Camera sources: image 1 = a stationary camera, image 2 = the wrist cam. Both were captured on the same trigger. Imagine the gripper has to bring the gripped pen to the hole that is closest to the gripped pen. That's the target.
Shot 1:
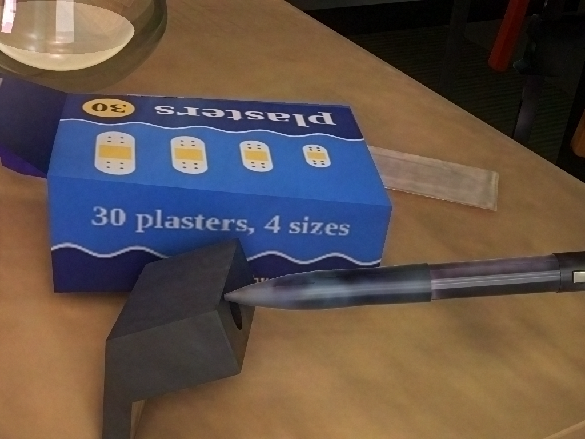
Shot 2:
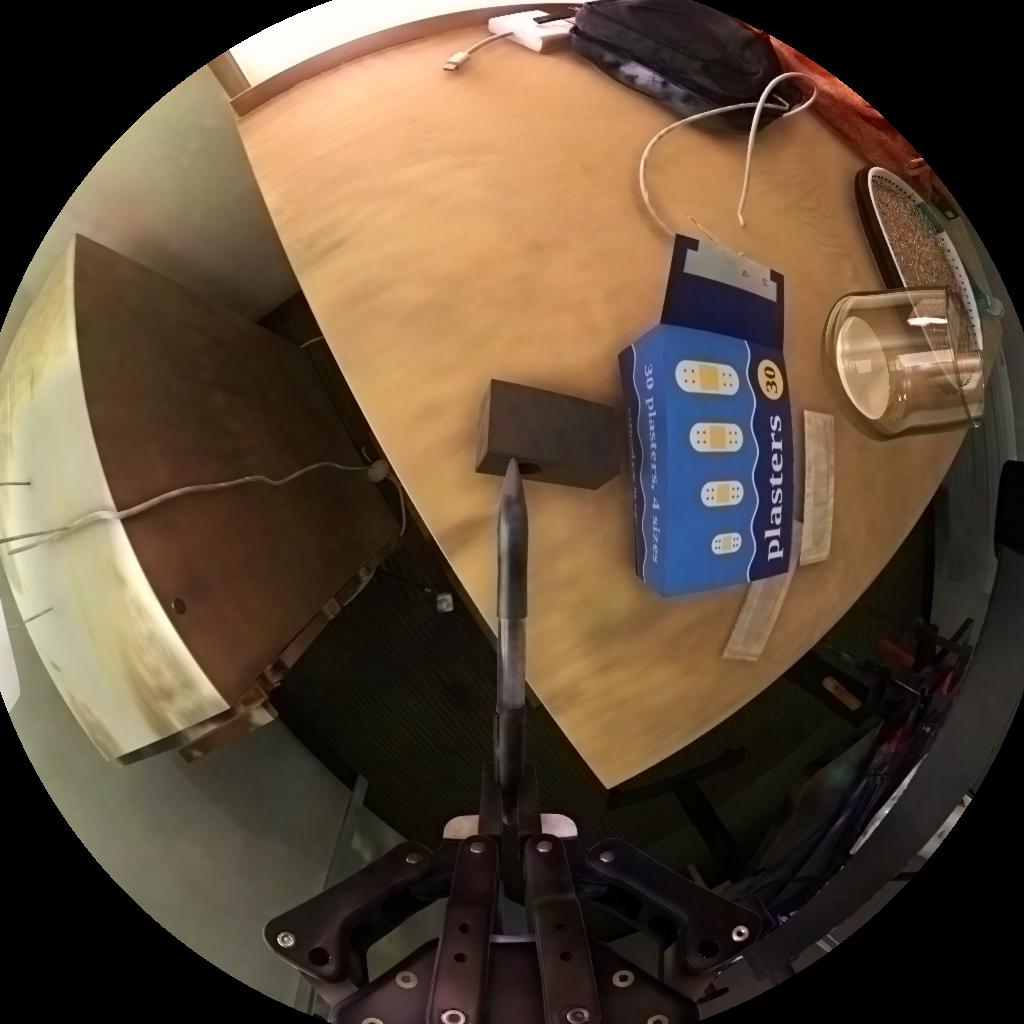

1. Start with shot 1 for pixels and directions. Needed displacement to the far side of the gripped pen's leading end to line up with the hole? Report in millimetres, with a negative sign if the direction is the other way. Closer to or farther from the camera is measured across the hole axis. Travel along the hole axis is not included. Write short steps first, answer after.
Shot 1: leading end at (224, 297), hole at (235, 311)
Shot 2: leading end at (513, 458), hole at (527, 468)
Let g be the gap along the axis, d the offset away from shot 1's camera, and s the offset downward in shot 1
s ≈ -4.2 mm
In shot 1 it looks -1.8 mm out along the axis: 0.97 g + 0.24 d = -1.8
In shot 2 it looks -4.5 mm across the axis (right is positive): 0.75 d - 0.66 s = -4.5
Solving: g = 0.5 mm, d = -9.7 mm
=> 9.7
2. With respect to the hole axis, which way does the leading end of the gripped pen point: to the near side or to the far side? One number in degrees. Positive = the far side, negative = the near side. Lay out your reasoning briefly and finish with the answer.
If it were straight, the gripped pen would be seen about 76° from end-on
It's seen about 86° from end-on
Its tail end leans 86 - 76 = 10° to the far side, so its leading end points to the near side
=> -10
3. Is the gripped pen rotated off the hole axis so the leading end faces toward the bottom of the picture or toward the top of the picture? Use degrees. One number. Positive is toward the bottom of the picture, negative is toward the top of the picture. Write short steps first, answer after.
Leading end at (224, 297)
50 mm back along its center line: (426, 282)
If it were straight, that would be at (421, 242)
The difference has a component of 40.9 px toward the bottom of the picture
At about 4.14 px/mm, that's 40.9 / 4.14 = 9.9 mm
Its tail end leans asin(9.9 / 50) = 11° that way, so its leading end points toward the top of the picture
=> -11
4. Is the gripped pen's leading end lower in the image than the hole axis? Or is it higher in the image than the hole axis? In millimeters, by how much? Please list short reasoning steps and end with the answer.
Leading end at (224, 297), hole at (235, 311)
Gap along the axis ≈ 0.5 mm
Pushed straight in, it lands at (222, 297)
Its miss has a component of 16.7 px toward the top of the picture
Scale that way ≈ 3.99 px/mm
Offset = 16.7 / 3.99 = 4.2 mm
=> 4.2 mm higher
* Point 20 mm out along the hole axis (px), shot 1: (310, 290)
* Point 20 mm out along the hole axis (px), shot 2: (526, 525)
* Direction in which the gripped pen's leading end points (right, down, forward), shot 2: [0.01, -1.00, 0.04]
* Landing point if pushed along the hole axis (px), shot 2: (513, 456)
